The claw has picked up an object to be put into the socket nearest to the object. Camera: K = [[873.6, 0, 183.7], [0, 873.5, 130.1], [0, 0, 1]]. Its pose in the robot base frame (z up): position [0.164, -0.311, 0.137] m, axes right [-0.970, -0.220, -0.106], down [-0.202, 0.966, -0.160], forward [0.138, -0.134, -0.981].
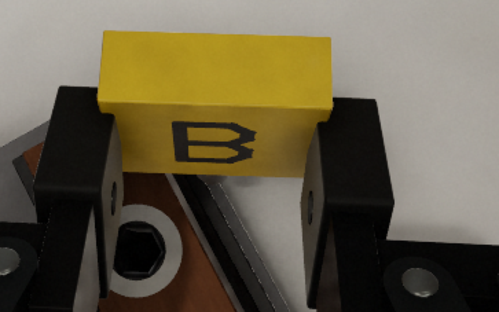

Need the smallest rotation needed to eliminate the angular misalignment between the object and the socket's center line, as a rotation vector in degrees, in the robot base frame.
[-13, 2, 0]
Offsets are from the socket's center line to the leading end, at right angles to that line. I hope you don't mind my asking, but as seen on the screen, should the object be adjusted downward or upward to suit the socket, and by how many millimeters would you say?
Downward, 11.7 mm
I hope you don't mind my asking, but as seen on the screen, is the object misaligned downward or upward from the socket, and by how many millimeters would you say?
Upward, 11.7 mm
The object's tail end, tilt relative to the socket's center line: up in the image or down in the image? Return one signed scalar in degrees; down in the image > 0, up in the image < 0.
-13
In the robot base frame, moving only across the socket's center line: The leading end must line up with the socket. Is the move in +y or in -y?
+y
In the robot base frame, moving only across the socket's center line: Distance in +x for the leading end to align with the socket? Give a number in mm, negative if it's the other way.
9.1
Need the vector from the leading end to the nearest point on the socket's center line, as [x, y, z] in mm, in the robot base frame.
[9.1, 14.0, 0.0]
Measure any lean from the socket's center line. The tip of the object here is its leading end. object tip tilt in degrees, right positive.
-5
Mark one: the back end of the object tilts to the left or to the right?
right
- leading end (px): (213, 171)
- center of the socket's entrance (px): (136, 250)
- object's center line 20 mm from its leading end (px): (214, 119)
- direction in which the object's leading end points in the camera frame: [0.02, 0.37, 0.93]
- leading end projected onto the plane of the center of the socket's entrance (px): (214, 173)
